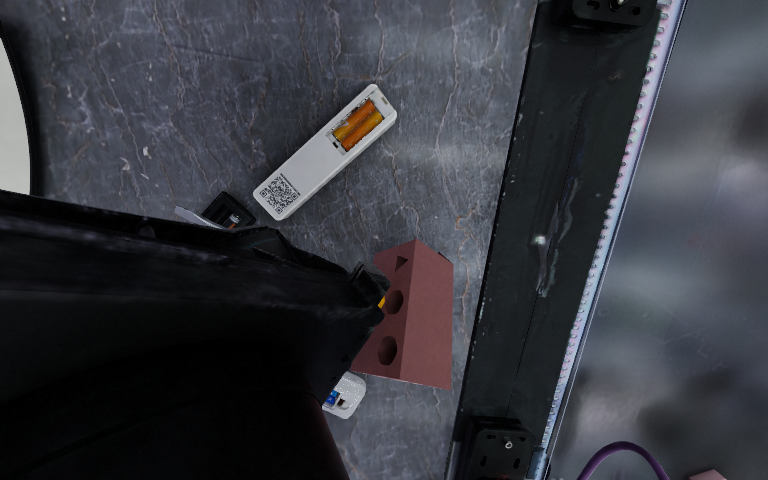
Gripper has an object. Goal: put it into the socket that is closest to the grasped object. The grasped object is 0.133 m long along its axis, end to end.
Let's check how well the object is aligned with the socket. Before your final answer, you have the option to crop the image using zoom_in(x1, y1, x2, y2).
zoom_in(340, 270, 440, 370)
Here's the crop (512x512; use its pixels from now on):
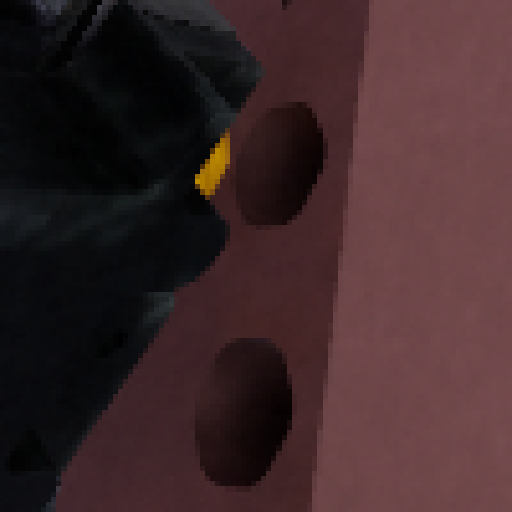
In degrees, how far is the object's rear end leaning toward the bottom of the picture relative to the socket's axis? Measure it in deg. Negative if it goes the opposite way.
-1
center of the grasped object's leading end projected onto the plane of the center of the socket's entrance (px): [239, 180]
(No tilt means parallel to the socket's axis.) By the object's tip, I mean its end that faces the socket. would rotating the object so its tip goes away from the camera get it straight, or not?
yes
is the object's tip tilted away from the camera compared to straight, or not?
no
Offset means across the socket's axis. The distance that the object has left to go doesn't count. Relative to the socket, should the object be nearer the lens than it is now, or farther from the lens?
Nearer
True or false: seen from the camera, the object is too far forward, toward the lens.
False
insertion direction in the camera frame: [0.72, 0.45, 0.52]
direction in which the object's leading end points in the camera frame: [0.81, 0.47, 0.36]
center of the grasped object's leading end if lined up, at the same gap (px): [252, 153]
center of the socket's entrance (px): [277, 164]
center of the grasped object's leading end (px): [215, 169]
